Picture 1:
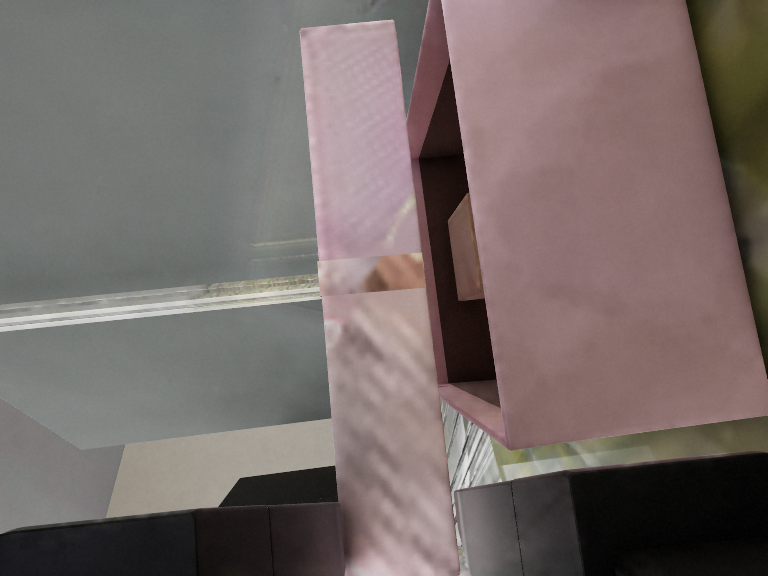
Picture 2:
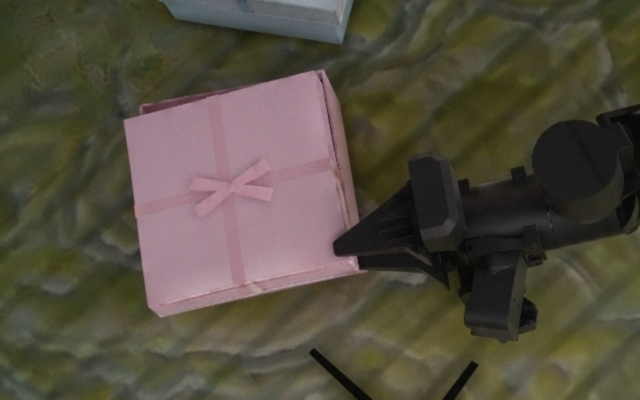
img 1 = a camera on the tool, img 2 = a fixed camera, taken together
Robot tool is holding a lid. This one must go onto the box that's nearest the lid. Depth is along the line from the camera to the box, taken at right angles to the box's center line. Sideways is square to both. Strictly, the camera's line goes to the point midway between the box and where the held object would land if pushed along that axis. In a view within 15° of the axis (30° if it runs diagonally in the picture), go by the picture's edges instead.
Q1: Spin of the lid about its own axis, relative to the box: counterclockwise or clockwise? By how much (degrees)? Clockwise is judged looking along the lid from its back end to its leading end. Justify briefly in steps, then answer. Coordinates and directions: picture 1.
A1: Across its leading end, its midline runs from [394, 138] to [433, 478]
Matched to the box, that would run from [394, 137] to [433, 477]
So it's rolled about 1° counterclockwise
Answer: Counterclockwise, 1°

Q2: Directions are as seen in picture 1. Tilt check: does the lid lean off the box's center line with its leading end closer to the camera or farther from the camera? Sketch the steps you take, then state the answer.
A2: If it were straight, the lid would be seen about 83° from end-on
It's seen about 87° from end-on
Its back end leans 87 - 83 = 4° farther from the camera, so its leading end points closer to the camera
Answer: Closer

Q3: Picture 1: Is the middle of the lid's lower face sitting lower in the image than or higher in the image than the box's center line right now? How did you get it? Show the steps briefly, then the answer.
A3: Leading end at [412, 299], box at [430, 242]
Gap along the axis ≈ 10.6 mm
Pushed straight on, it lands at [436, 296]
Its miss has a component of 54.8 px down in the image
Scale that way ≈ 2.23 px/mm
Offset = 54.8 / 2.23 = 24.6 mm
Answer: Lower

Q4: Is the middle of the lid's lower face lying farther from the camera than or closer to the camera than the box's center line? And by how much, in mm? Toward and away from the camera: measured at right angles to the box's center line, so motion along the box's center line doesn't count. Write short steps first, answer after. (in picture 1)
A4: Picture 1: leading end at [412, 299], box at [430, 242]
Picture 2: leading end at [243, 199], box at [244, 173]
Let g be the gap along the axis, d the offset away from picture 1's camera, and s the offset downward in picture 1
s ≈ 24.6 mm
In picture 1 it looks 9.8 mm out along the axis: 0.98 g + 0.17 d - 0.01 s = 9.8
In picture 2 it looks -10.4 mm across the axis (right is positive): -0.87 d - 0.5 s = -10.4
Solving: g = 10.6 mm, d = -2.2 mm
Answer: Closer, 2.2 mm

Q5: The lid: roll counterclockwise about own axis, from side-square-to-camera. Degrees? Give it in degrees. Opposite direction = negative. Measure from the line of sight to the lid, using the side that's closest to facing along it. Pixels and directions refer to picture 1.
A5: 6
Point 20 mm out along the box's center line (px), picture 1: [385, 246]
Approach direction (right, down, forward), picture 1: [0.99, -0.11, 0.06]
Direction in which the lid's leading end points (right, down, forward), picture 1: [0.99, -0.11, -0.01]
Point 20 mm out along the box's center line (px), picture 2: [239, 164]
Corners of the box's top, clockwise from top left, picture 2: [138, 105], [324, 65], [354, 244], [162, 283]
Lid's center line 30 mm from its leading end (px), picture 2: [233, 187]
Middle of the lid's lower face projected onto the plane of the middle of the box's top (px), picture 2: [246, 204]

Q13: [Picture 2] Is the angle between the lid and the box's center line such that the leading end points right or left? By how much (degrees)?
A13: Right, 3°
